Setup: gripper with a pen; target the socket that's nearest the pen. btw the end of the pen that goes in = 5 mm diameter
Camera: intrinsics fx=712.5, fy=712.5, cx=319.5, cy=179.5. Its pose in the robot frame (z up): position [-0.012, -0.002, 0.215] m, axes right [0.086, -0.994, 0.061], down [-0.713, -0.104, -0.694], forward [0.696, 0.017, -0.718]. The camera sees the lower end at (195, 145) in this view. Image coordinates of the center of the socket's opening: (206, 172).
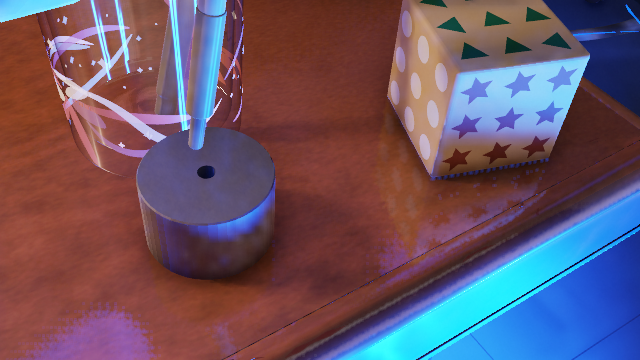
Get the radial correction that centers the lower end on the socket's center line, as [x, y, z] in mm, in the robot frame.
[6.8, -1.3, 0.0]

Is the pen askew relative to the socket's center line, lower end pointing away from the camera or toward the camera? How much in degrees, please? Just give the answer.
toward, 3 degrees

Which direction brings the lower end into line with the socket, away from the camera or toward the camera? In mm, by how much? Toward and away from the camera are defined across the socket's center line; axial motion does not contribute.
away, 6.2 mm

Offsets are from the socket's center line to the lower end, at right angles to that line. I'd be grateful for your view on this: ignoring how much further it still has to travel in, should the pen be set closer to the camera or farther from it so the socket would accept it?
farther

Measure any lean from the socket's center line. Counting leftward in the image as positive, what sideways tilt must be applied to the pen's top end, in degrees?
9°

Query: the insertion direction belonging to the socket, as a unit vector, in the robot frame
[0.00, 0.00, -1.00]

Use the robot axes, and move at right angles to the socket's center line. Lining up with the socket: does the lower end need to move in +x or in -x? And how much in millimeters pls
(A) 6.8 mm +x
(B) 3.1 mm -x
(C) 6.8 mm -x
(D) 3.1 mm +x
A

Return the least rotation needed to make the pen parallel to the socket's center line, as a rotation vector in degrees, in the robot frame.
[-8, -5, 0]

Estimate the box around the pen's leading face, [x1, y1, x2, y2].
[188, 140, 202, 150]

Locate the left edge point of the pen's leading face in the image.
(188, 145)

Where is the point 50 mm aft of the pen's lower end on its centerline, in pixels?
(210, 12)

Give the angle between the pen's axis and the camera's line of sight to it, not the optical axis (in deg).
50 degrees

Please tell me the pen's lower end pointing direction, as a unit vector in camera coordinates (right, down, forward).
[-0.20, 0.73, 0.65]

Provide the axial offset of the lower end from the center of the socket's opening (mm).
19.2 mm
